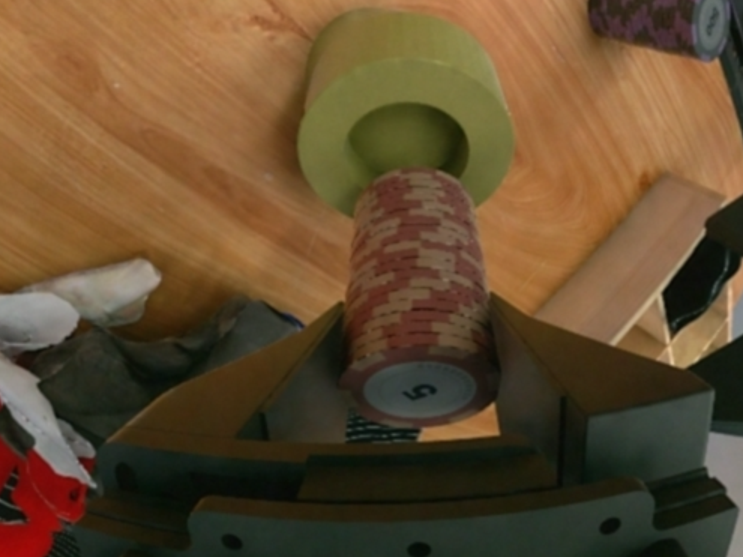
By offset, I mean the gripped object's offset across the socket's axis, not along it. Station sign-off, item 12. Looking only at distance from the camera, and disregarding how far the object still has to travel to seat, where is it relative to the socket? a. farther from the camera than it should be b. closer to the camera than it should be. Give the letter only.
a
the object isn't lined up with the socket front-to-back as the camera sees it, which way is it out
back, away from the camera
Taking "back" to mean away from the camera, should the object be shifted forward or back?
forward
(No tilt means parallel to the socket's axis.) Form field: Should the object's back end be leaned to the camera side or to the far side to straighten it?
The back end should be leaned 5.7° to the far side.
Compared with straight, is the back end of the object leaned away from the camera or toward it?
Toward the camera
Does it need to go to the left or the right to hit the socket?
left
